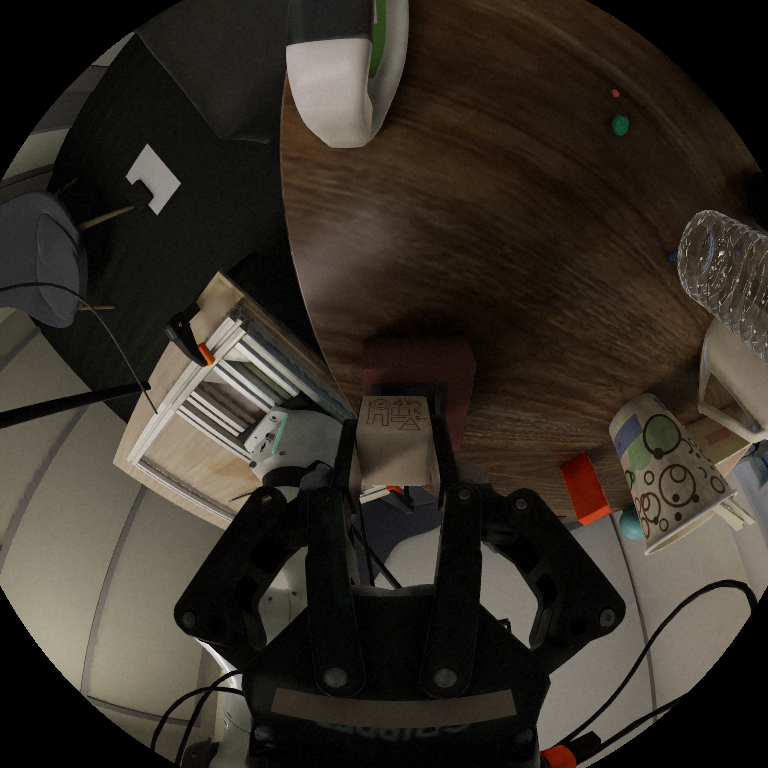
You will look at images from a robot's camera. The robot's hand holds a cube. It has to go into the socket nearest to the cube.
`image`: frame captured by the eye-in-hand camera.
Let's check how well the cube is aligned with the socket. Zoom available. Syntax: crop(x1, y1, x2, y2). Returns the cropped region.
crop(280, 350, 480, 550)
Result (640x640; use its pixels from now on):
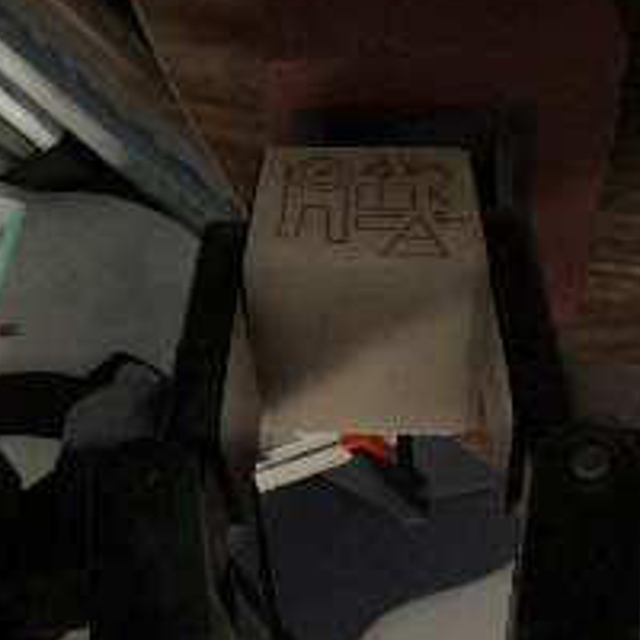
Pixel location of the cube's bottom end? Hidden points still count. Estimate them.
(366, 228)
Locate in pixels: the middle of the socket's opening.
(416, 191)
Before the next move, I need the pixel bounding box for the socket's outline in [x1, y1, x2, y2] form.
[312, 114, 518, 257]
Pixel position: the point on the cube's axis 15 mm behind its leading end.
(366, 285)
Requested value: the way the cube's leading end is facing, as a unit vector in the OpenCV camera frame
[0.03, -0.44, 0.90]
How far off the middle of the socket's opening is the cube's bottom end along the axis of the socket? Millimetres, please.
10.0 mm
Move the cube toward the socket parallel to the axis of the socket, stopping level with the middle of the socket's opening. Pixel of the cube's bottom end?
(365, 183)
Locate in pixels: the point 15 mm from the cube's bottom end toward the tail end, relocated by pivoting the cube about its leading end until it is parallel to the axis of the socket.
(367, 304)
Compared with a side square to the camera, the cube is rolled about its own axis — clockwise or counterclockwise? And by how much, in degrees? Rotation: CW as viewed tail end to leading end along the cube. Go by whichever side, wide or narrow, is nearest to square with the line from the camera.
Counterclockwise, 1 deg
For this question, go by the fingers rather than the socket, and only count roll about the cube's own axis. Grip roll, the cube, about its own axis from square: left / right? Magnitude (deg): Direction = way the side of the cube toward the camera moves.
Right, 2 deg
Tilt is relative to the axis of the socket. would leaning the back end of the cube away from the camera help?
yes
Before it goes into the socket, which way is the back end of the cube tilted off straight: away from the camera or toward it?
The back end is tilted 15° toward the camera.
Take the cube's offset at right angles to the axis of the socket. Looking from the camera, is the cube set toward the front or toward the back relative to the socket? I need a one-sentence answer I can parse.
It is set toward the front.
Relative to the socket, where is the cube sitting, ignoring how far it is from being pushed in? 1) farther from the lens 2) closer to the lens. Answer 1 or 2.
2
